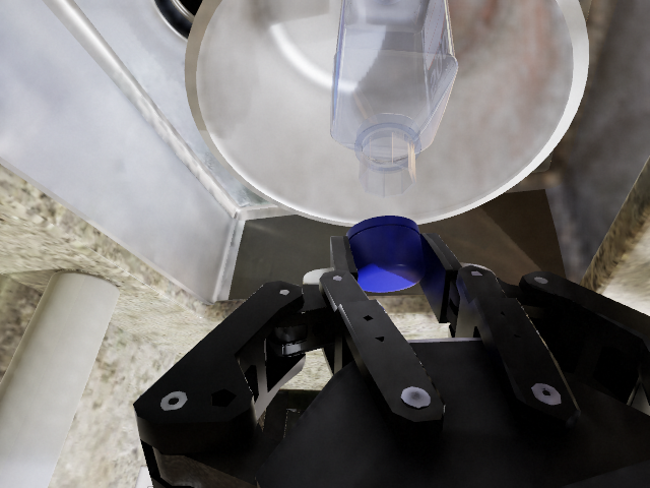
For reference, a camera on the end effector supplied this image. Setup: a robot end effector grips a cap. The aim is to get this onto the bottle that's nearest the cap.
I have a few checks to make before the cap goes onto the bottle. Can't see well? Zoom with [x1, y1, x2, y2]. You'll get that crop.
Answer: [280, 170, 490, 380]
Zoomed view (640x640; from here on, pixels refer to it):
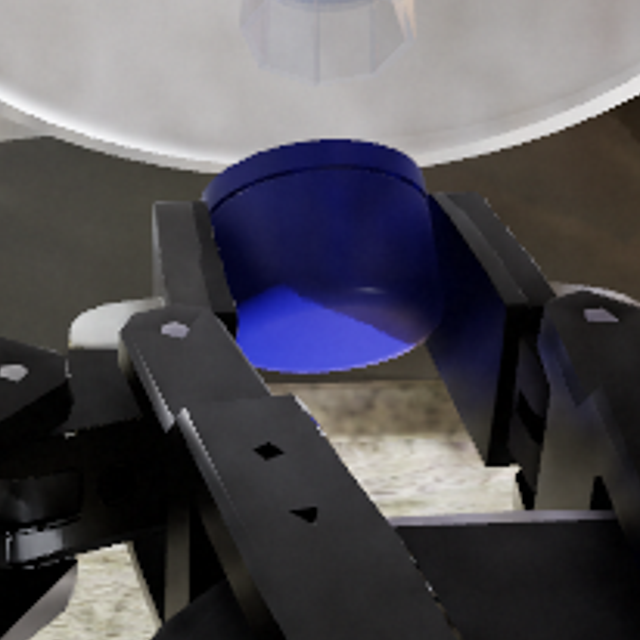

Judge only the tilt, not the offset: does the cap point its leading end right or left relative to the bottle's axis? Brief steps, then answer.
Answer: Leading end at (311, 196)
20 mm back along its center line: (328, 326)
If it were straight, that would be at (309, 322)
The difference has a component of 18.8 px right
At about 7.52 px/mm, that's 18.8 / 7.52 = 2.5 mm
Its back end leans asin(2.5 / 20) = 7° that way, so its leading end points left
So: Left

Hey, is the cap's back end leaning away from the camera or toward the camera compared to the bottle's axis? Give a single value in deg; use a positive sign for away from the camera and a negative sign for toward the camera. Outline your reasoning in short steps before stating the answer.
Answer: Leading end at (311, 196)
20 mm back along its center line: (328, 326)
If it were straight, that would be at (309, 322)
The difference has a component of 4.2 px away from the camera
At about 3.24 px/mm, that's 4.2 / 3.24 = 1.3 mm
Its back end leans asin(1.3 / 20) = 4° that way, so its leading end points toward the camera
So: +4

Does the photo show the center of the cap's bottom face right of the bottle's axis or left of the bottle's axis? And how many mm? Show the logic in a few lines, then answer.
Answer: Leading end at (311, 196), bottle at (327, 36)
Gap along the axis ≈ 26.0 mm
Pushed straight on, it lands at (313, 53)
Its miss has a component of 14.0 px left
Scale that way ≈ 6.67 px/mm
Offset = 14.0 / 6.67 = 2.1 mm
So: Left, 2.1 mm

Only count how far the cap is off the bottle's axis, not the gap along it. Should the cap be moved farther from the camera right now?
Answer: No

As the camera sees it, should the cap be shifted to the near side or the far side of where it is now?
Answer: the near side

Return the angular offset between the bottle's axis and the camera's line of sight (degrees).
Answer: 51°

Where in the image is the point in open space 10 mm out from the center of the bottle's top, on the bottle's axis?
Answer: (327, 89)

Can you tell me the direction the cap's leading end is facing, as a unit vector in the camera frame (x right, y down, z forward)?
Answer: [-0.05, -0.89, 0.46]

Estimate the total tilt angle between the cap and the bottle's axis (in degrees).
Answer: 8°
